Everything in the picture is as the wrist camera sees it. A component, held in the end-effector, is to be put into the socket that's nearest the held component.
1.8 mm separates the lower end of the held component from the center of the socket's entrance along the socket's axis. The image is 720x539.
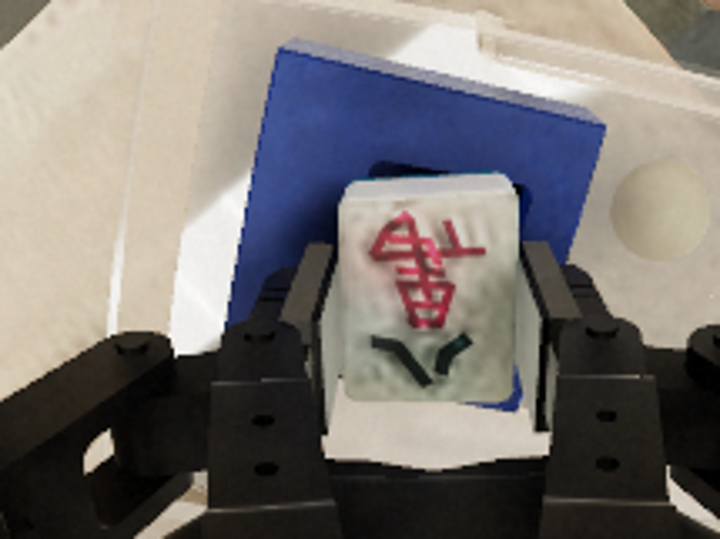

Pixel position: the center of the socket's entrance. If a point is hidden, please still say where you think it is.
(429, 268)
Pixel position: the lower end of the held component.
(427, 271)
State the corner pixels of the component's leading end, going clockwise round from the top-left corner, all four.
(345, 170), (508, 170), (503, 363), (350, 364)
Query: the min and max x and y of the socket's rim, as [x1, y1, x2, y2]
[329, 151, 535, 372]
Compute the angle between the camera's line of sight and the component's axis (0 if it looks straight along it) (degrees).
19
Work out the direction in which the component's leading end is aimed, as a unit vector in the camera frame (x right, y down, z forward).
[0.00, -0.09, 1.00]
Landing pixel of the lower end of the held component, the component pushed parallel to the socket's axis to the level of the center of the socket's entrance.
(427, 268)
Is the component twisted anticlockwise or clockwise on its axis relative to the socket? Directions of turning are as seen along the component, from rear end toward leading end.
anticlockwise
